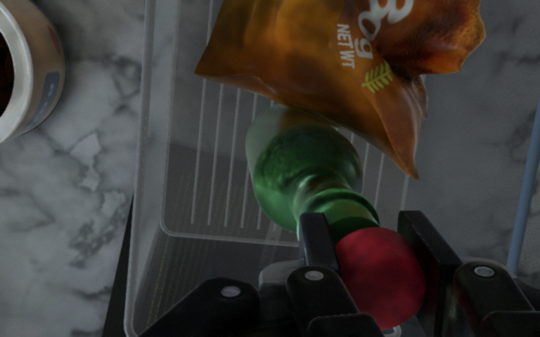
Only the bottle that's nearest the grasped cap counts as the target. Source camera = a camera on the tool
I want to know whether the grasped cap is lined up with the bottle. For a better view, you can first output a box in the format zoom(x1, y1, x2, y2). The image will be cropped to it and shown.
zoom(270, 150, 440, 320)
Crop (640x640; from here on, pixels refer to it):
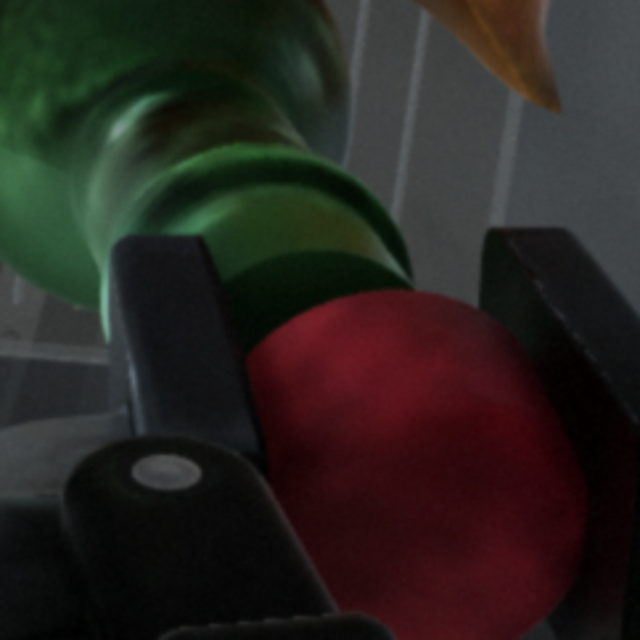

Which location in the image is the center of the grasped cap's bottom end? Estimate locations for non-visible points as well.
(375, 428)

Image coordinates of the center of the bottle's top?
(310, 386)

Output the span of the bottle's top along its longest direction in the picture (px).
287

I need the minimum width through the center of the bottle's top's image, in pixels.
264

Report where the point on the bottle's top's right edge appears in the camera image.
(452, 382)

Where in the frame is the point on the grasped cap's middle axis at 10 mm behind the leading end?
(406, 515)

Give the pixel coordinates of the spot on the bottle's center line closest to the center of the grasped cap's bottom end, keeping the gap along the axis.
(325, 410)

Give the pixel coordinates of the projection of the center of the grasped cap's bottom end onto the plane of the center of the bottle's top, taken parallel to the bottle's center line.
(359, 405)

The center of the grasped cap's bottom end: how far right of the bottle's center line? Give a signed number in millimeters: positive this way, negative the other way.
3.7

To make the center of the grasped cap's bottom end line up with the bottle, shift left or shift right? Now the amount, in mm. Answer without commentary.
3.7 mm left

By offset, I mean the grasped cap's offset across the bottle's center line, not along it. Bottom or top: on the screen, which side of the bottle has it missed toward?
bottom

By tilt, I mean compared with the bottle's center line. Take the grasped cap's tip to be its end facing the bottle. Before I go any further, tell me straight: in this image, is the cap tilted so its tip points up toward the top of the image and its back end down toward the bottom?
Yes

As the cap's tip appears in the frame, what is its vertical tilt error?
Tip tilted up

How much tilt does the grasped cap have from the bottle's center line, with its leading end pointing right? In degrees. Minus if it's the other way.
1
